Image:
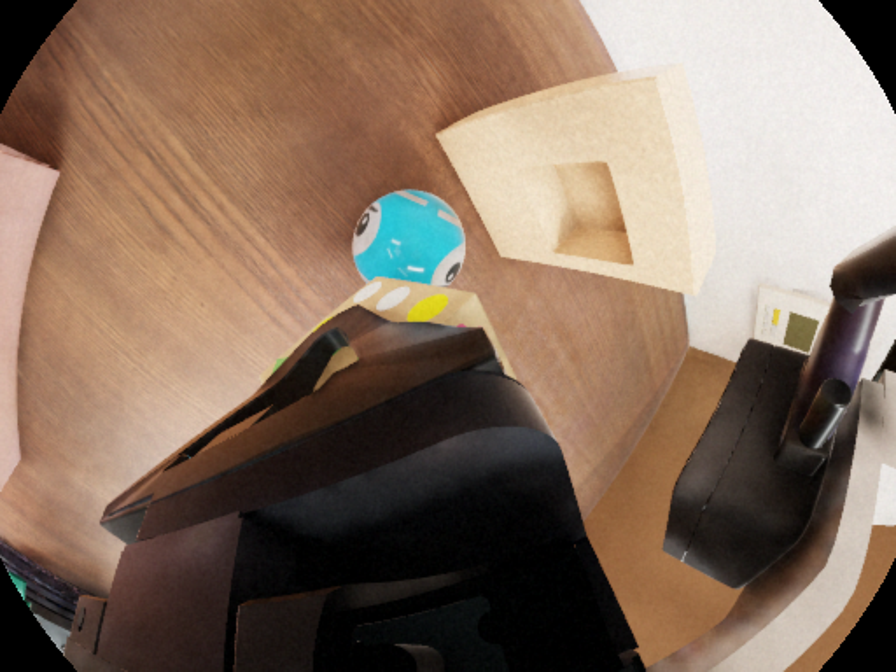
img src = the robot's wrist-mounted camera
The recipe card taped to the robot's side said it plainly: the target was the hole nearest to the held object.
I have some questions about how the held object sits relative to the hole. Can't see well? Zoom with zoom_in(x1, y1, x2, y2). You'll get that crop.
zoom_in(260, 0, 720, 460)
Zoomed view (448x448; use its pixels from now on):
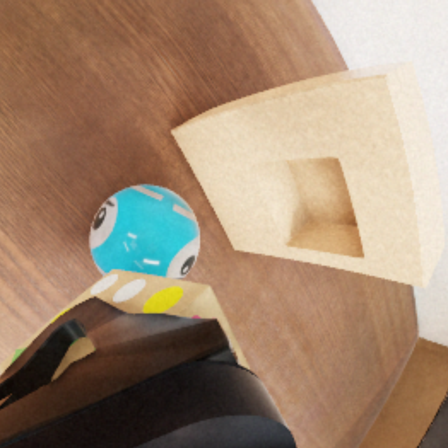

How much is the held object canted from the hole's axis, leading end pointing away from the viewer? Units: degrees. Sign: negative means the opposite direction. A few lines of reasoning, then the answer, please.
If it were straight, the held object would be seen about 76° from end-on
It's seen about 70° from end-on
Its tail end leans 76 - 70 = 6° toward the viewer, so its leading end points away from the viewer
Answer: 6

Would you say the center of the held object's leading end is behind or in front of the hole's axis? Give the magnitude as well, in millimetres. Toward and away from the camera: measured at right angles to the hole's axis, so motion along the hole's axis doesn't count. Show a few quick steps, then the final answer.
Leading end at (190, 338), hole at (307, 208)
Gap along the axis ≈ 98.9 mm
Pushed straight in, it lands at (334, 194)
Its miss has a component of 29.2 px toward the viewer
Scale that way ≈ 1.37 px/mm
Offset = 29.2 / 1.37 = 21.3 mm
Answer: 21.3 mm in front

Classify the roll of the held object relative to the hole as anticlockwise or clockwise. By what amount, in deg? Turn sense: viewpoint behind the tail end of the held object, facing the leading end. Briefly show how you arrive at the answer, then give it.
Across its leading end, its midline runs from (152, 272) to (219, 388)
Matched to the hole, that would run from (153, 272) to (218, 388)
So it's rolled about 1° anticlockwise
Answer: 1° anticlockwise

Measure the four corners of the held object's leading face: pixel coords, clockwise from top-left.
(114, 267), (213, 282), (273, 415), (178, 367)

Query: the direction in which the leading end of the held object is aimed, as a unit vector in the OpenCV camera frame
[0.68, -0.64, 0.35]

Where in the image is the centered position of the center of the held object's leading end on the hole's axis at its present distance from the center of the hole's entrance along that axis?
(172, 337)
